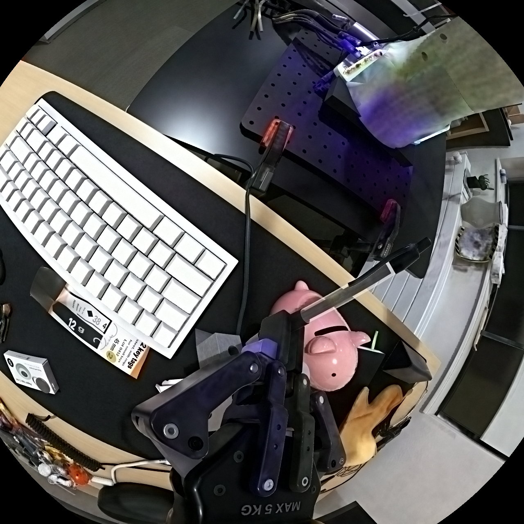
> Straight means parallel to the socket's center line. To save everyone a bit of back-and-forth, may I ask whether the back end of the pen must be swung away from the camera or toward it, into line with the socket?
Away
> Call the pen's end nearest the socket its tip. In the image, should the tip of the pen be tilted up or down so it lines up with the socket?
down
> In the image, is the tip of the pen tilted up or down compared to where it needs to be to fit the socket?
up
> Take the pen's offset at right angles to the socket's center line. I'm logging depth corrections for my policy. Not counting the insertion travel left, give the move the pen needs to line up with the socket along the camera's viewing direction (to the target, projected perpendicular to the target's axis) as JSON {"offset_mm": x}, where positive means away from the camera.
{"offset_mm": -2.3}
